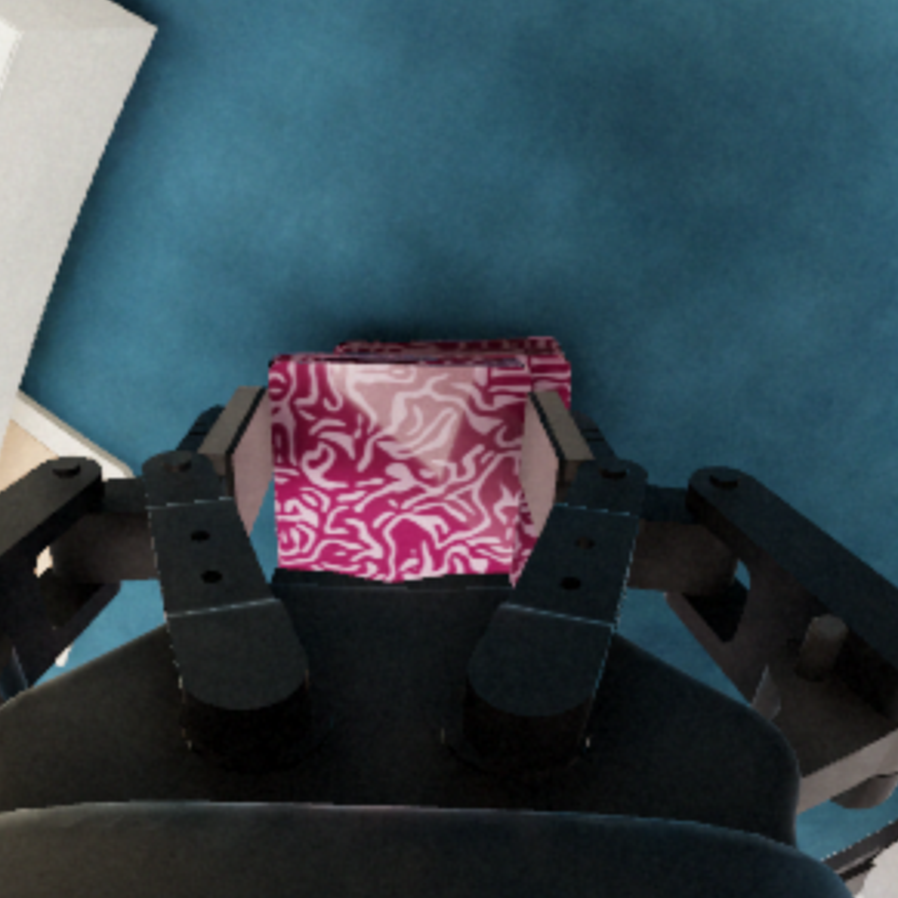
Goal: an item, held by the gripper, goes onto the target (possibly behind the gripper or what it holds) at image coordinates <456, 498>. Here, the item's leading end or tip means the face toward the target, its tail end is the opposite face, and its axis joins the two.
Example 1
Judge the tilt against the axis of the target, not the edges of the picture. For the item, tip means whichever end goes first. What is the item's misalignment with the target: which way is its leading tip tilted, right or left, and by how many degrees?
Left, 9 degrees
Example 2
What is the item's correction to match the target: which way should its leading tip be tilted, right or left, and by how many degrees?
Right, 9 degrees
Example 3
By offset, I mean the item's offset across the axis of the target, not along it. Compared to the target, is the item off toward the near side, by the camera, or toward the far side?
Toward the near side, 4.7 mm.
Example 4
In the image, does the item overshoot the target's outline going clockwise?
Yes.
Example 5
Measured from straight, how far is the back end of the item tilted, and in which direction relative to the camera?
7°, toward the camera
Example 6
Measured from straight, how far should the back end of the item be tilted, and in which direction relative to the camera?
7°, away from the camera
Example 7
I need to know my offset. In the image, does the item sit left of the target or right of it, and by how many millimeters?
Left of it, 14.6 mm
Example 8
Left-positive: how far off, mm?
14.6 mm
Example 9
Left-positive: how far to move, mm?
-14.6 mm
